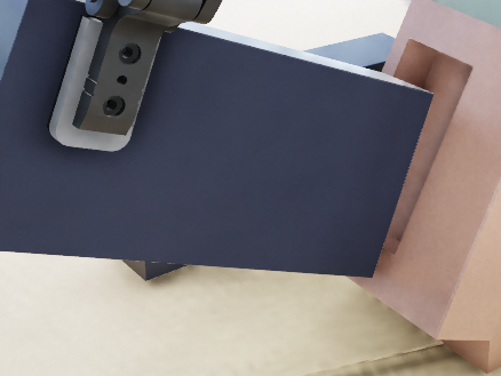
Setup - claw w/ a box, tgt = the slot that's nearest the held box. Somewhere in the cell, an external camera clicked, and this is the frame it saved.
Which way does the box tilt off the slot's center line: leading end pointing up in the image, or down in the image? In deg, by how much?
1.5° up
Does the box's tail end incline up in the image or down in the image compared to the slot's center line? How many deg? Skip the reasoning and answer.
1.5° down
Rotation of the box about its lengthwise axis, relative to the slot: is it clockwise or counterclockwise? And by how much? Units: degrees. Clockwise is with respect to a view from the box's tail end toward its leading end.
3.4° counterclockwise
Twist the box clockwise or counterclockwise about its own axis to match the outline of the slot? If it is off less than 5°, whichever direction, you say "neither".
neither
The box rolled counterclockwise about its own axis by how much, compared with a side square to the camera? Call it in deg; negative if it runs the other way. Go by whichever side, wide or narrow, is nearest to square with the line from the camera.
-11.4
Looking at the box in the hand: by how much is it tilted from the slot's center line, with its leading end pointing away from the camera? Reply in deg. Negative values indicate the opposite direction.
-6.0
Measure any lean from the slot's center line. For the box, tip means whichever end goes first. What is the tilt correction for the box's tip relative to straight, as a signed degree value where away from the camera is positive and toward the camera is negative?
+6.0°
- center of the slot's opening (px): (402, 143)
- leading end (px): (378, 172)
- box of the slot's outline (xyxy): [334, 37, 473, 255]
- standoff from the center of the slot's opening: 8.3 mm
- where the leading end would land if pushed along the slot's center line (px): (392, 175)
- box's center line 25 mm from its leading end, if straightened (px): (332, 163)
